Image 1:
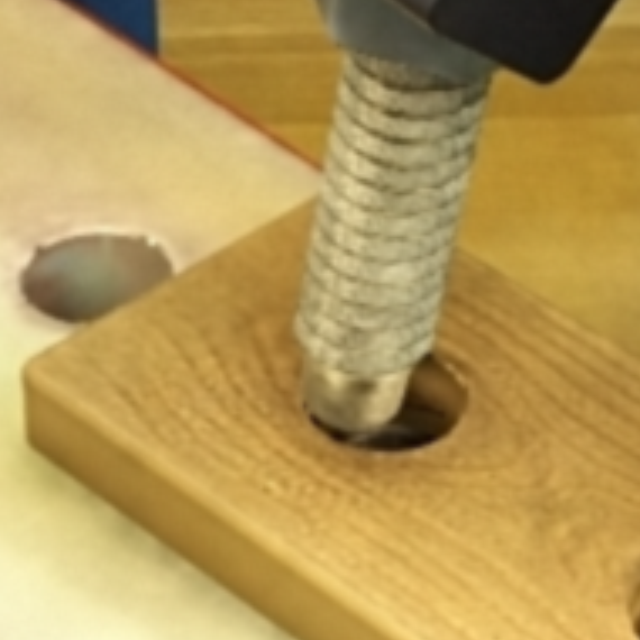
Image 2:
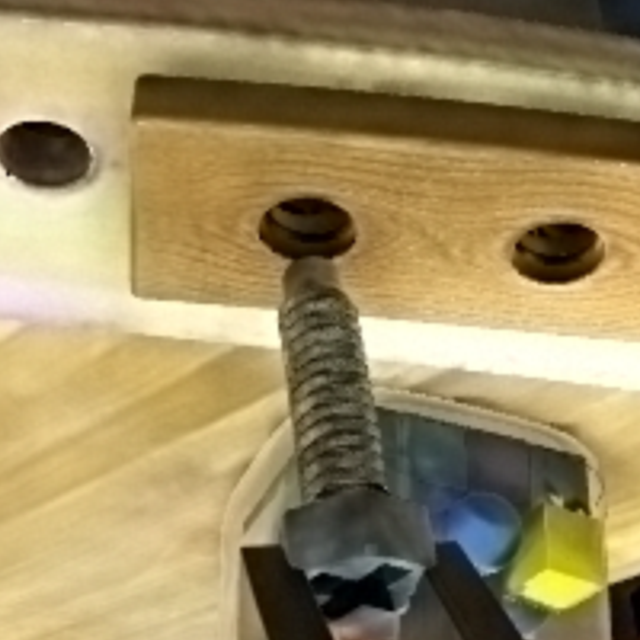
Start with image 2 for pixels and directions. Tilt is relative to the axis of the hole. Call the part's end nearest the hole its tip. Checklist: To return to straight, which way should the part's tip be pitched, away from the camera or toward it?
The tip should be pitched 1.9° toward the camera.
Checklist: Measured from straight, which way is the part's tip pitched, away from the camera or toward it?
The tip is pitched 1.9° away from the camera.
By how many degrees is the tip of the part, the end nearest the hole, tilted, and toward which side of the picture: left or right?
8.2° to the left
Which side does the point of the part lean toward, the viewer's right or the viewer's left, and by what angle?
The viewer's left, 8.2°
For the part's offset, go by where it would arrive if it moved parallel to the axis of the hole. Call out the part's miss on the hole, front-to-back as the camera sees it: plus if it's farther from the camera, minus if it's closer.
+5.3 mm
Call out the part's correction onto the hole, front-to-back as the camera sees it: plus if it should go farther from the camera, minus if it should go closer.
-5.3 mm
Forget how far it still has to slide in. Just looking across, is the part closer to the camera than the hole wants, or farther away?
farther away
